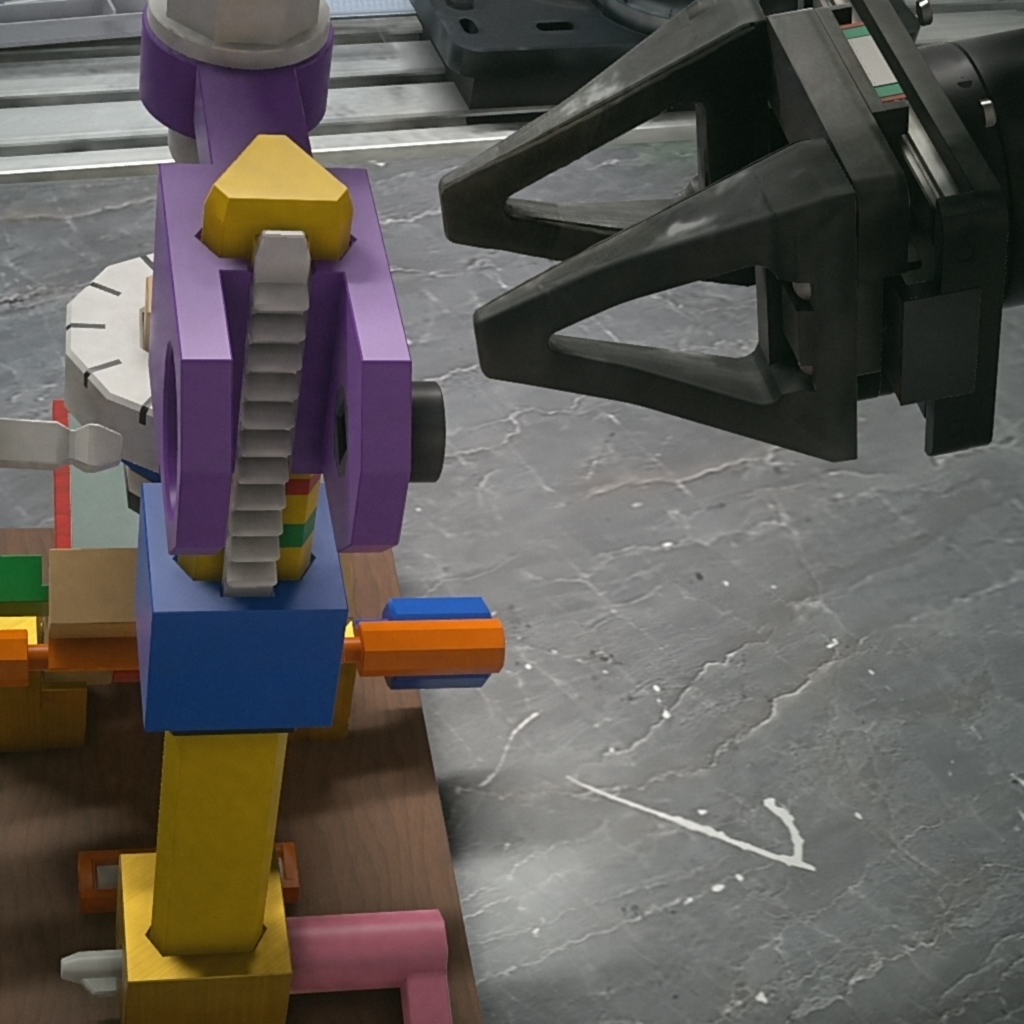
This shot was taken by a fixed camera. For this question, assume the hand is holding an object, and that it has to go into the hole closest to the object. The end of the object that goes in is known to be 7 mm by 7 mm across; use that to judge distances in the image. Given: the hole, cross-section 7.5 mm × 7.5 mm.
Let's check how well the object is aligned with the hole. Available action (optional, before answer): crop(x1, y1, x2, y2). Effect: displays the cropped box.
crop(0, 180, 530, 710)
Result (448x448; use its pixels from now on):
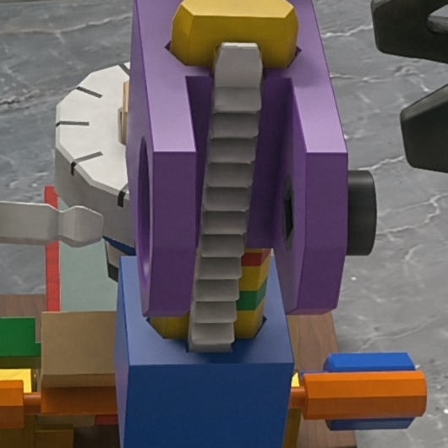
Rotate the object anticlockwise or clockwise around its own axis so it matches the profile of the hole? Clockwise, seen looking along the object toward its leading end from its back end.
anticlockwise
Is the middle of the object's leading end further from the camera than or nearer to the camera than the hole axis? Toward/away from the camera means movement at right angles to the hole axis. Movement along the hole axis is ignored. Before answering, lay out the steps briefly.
Leading end at (102, 228), hole at (288, 212)
Gap along the axis ≈ 35.7 mm
Pushed straight in, it lands at (285, 227)
Its miss has a component of 3.2 px further from the camera
Scale that way ≈ 0.8 px/mm
Offset = 3.2 / 0.8 = 4.0 mm
Final answer: further
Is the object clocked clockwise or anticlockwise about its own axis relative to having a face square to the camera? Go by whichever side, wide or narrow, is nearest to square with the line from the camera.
anticlockwise
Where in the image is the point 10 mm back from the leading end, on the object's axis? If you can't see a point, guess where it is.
(49, 225)
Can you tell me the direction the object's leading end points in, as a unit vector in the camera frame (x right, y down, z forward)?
[0.97, 0.05, 0.24]
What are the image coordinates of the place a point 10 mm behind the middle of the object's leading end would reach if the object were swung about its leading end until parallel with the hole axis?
(49, 228)
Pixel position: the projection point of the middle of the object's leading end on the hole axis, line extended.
(103, 213)
